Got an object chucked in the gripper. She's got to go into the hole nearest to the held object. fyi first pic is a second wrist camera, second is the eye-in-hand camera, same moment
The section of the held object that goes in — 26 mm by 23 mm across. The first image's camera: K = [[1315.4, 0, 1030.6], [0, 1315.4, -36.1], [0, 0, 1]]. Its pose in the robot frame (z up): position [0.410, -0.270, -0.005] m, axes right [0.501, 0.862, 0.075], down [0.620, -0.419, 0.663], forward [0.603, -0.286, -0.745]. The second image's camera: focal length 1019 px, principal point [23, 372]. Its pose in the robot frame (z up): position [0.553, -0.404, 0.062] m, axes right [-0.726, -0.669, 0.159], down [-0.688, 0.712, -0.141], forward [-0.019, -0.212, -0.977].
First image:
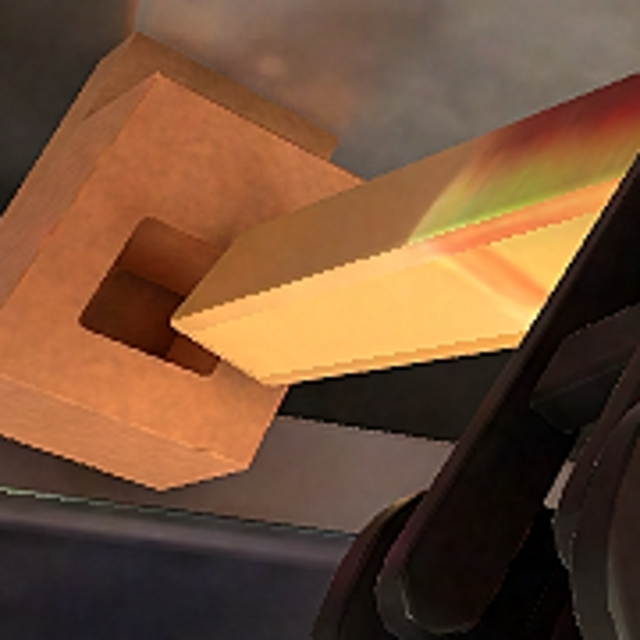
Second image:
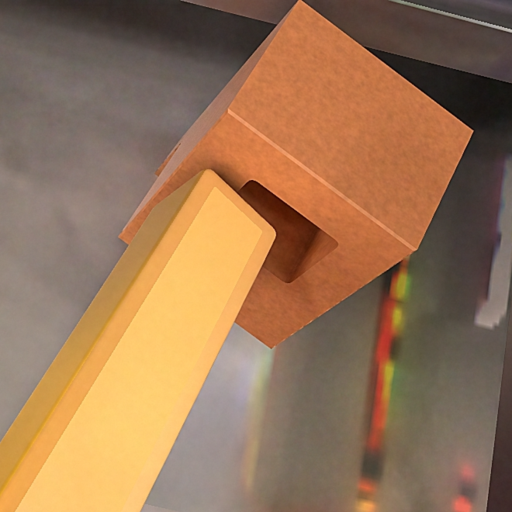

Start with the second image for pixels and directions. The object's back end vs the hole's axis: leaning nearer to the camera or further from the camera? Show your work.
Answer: Leading end at [215, 216]
50 mm back along its center line: [134, 358]
If it were straight, that would be at [125, 363]
The difference has a component of 8.0 px nearer to the camera
At about 2.22 px/mm, that's 8.0 / 2.22 = 3.6 mm
Its back end leans asin(3.6 / 50) = 4° that way, so its leading end points further from the camera
So: nearer
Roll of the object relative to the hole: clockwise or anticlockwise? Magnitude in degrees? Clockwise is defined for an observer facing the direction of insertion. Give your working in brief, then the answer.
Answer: Across its leading end, its midline runs from [180, 184] to [250, 248]
Matched to the hole, that would run from [176, 188] to [254, 244]
So it's rolled about 9° clockwise
So: clockwise, 9°
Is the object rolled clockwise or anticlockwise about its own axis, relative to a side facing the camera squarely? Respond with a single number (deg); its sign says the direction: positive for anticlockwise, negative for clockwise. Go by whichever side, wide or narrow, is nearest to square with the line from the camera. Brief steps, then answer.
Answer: Across its leading end, its midline runs from [180, 184] to [250, 248]
Square to the camera, that would run from [173, 193] to [258, 239]
So it's rolled about 19° clockwise
So: -19
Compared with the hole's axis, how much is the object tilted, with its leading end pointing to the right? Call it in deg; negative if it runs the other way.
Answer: -2
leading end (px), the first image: [255, 308]
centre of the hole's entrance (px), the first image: [177, 296]
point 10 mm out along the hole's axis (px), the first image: [198, 287]
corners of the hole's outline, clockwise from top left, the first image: [144, 213], [269, 271], [210, 379], [74, 324]
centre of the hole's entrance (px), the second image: [270, 233]
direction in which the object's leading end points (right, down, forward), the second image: [0.46, -0.72, 0.51]
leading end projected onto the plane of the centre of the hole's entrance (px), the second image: [221, 206]
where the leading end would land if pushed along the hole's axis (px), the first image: [247, 311]
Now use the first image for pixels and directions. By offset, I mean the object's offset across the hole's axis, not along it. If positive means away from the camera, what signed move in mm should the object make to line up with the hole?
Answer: -11.1 mm
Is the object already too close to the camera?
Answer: No
